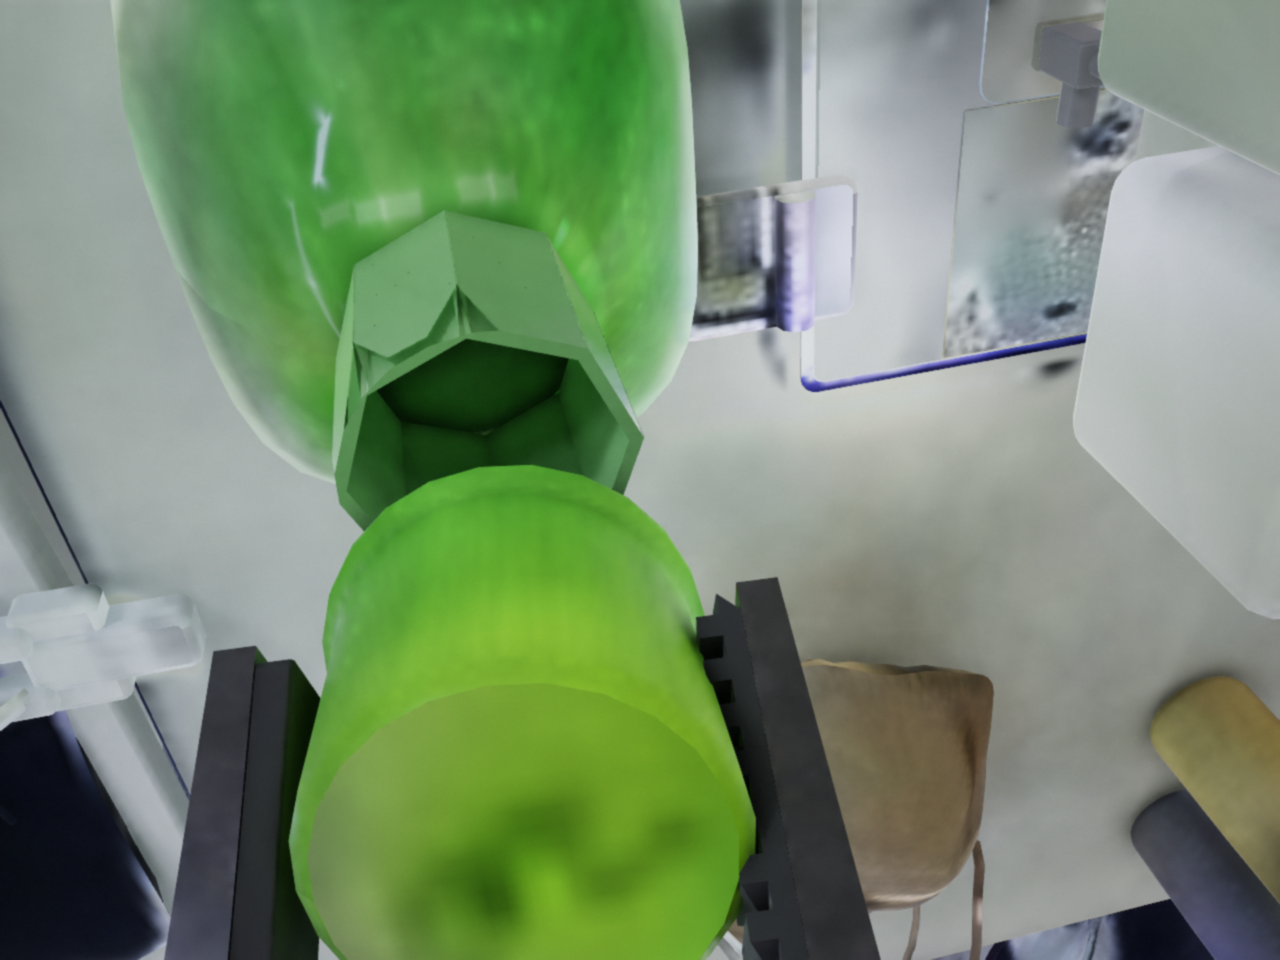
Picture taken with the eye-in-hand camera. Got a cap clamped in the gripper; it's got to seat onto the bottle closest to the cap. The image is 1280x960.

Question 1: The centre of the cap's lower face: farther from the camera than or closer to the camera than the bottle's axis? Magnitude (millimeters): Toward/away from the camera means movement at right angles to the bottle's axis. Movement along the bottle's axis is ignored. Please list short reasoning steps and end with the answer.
Leading end at (518, 638), bottle at (490, 465)
Gap along the axis ≈ 9.2 mm
Pushed straight on, it lands at (507, 580)
Its miss has a component of 116.3 px farther from the camera
Scale that way ≈ 7.9 px/mm
Offset = 116.3 / 7.9 = 14.7 mm
Final answer: 14.7 mm farther
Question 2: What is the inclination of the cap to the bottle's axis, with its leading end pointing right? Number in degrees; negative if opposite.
7
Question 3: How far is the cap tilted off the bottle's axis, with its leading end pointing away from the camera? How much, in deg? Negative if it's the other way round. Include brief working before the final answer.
If it were straight, the cap would be seen about 42° from end-on
It's seen about 27° from end-on
Its rear end leans 42 - 27 = 15° closer to the camera, so its leading end points farther from the camera
Final answer: 15
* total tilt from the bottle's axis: 18 degrees
